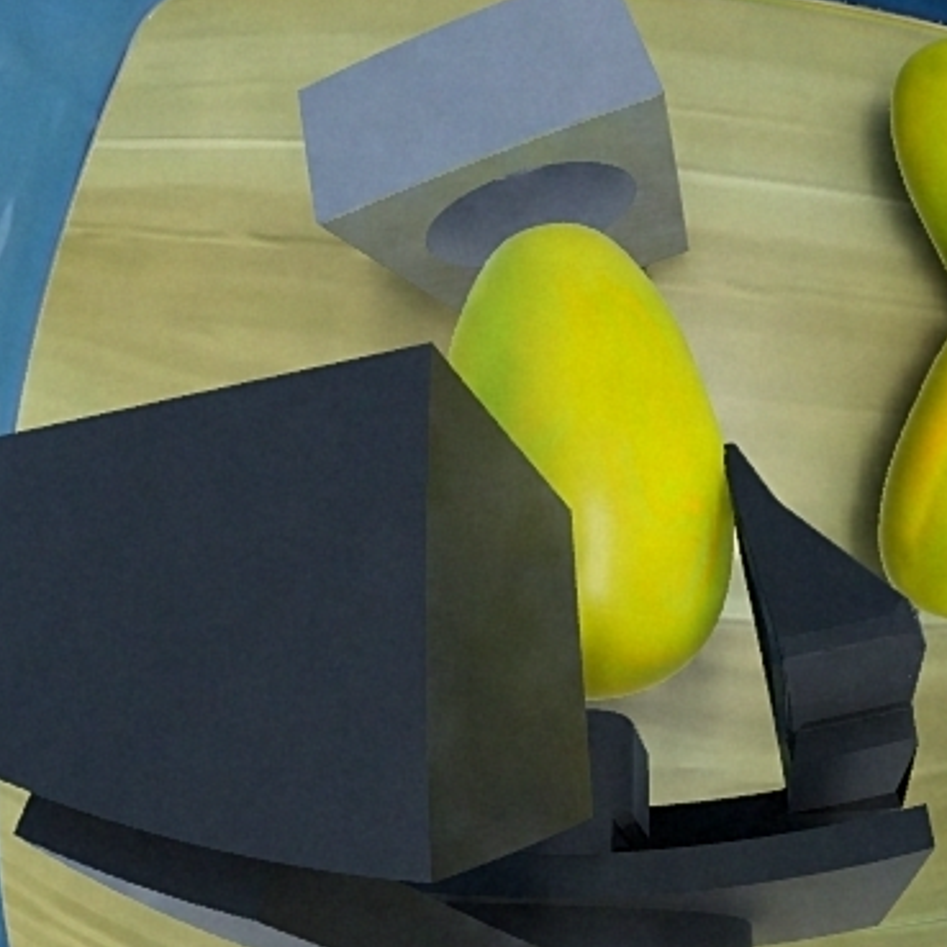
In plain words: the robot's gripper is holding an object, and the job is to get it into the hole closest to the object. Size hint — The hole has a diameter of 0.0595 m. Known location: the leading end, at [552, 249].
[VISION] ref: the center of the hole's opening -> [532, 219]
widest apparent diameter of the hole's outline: 219 px
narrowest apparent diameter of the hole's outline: 88 px
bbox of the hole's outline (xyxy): [426, 161, 636, 266]
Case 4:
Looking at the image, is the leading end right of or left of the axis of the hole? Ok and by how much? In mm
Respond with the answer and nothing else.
3 mm right
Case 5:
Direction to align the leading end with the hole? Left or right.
left
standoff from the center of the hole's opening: 10 mm
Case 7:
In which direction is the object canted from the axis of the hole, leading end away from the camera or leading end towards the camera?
away
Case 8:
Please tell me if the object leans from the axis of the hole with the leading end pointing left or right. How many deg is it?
8° right
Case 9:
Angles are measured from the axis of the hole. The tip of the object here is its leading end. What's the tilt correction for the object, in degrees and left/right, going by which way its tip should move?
8° left
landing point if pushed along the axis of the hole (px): [542, 217]
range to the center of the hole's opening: 19.3 cm
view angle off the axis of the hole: 66°
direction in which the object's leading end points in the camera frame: [-0.10, -0.88, 0.46]
